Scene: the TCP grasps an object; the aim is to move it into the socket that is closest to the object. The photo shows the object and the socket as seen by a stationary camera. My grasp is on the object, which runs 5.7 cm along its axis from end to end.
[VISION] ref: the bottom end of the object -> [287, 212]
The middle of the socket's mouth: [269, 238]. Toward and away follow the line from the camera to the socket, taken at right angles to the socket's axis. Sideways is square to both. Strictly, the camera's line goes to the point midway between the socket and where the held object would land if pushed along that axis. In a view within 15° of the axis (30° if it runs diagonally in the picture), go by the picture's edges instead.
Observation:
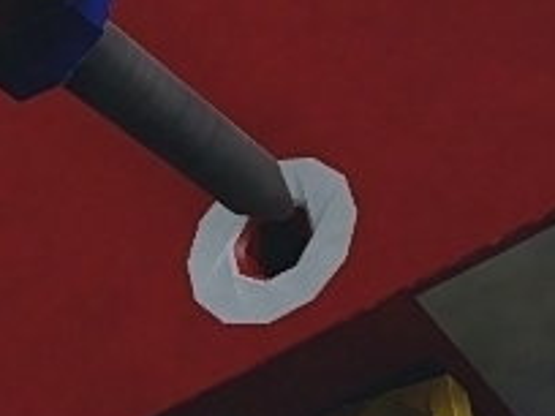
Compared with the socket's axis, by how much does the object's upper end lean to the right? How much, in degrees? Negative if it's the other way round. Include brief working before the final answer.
Lower end at [287, 212]
20 mm back along its center line: [129, 88]
If it were straight, that would be at [162, 76]
The difference has a component of 31.8 px to the left
At about 13.08 px/mm, that's 31.8 / 13.08 = 2.4 mm
Its upper end leans asin(2.4 / 20) = 7° that way, so its lower end points to the right
=> -7
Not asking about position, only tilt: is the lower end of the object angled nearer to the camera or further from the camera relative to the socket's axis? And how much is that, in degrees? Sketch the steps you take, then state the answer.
Lower end at [287, 212]
20 mm back along its center line: [129, 88]
If it were straight, that would be at [162, 76]
The difference has a component of 17.6 px further from the camera
At about 7.91 px/mm, that's 17.6 / 7.91 = 2.2 mm
Its upper end leans asin(2.2 / 20) = 6° that way, so its lower end points nearer to the camera
=> 6° nearer
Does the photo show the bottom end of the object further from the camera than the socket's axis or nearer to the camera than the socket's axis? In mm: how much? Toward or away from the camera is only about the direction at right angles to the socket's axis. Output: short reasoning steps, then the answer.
Lower end at [287, 212], socket at [269, 238]
Gap along the axis ≈ 12.9 mm
Pushed straight in, it lands at [349, 278]
Its miss has a component of 84.4 px nearer to the camera
Scale that way ≈ 7.26 px/mm
Offset = 84.4 / 7.26 = 11.6 mm
=> 11.6 mm nearer
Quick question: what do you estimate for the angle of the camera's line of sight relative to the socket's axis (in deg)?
44
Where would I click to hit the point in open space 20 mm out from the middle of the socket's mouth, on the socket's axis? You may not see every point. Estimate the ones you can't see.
[163, 131]
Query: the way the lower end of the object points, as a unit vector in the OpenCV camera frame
[0.60, 0.41, 0.68]
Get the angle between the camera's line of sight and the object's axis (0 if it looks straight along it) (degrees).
51
